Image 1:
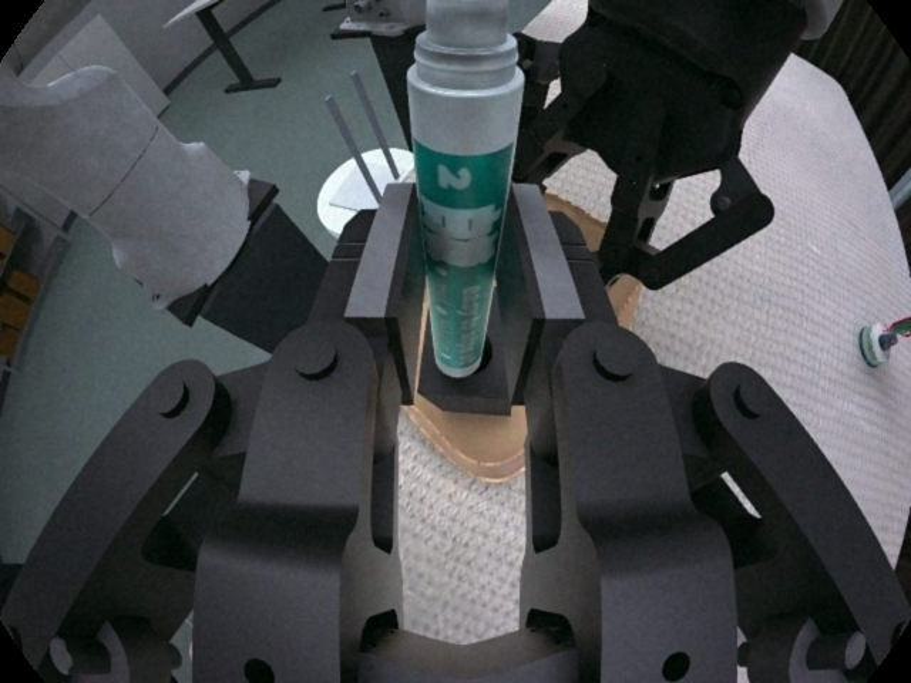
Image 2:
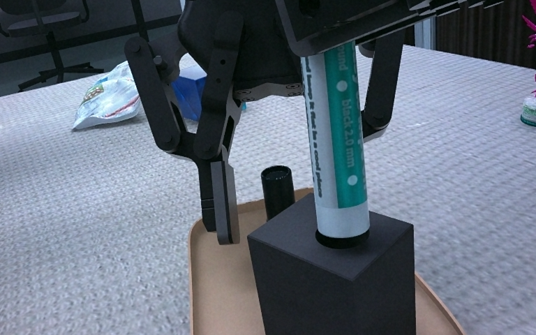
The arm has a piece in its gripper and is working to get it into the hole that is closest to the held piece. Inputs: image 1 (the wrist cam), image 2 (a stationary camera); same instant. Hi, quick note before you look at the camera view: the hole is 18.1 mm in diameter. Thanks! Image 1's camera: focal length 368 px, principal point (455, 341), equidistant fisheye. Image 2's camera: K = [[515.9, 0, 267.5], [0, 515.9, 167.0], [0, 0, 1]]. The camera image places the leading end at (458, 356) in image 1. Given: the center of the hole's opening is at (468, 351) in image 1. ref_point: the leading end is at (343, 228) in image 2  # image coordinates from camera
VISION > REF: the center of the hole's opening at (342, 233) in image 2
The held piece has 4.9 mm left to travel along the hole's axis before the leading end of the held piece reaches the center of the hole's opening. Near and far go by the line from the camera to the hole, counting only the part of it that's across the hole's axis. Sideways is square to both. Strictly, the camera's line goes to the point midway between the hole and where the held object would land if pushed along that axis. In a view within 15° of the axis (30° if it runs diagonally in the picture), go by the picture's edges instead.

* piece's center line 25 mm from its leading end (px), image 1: (459, 325)
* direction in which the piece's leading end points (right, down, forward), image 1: [0.00, 0.41, 0.91]
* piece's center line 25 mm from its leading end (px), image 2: (336, 153)
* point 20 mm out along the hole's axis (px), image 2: (337, 180)
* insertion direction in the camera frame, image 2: [0.14, 0.89, 0.43]
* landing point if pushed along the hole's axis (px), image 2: (344, 240)
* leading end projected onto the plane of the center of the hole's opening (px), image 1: (460, 359)
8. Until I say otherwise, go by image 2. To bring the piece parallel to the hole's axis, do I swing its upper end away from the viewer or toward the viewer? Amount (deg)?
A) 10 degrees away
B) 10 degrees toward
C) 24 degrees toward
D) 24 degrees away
B
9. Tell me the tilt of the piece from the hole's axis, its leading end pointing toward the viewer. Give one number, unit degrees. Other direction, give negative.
10
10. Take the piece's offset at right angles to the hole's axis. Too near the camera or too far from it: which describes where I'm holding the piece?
Too near the camera.
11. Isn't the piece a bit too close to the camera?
Yes
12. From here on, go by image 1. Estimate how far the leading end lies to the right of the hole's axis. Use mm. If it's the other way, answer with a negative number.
-4
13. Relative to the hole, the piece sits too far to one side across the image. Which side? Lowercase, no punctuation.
left
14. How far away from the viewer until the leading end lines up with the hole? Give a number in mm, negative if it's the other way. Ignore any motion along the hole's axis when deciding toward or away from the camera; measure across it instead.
1
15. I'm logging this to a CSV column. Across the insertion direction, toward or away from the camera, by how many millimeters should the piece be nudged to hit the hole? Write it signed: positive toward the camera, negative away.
-1
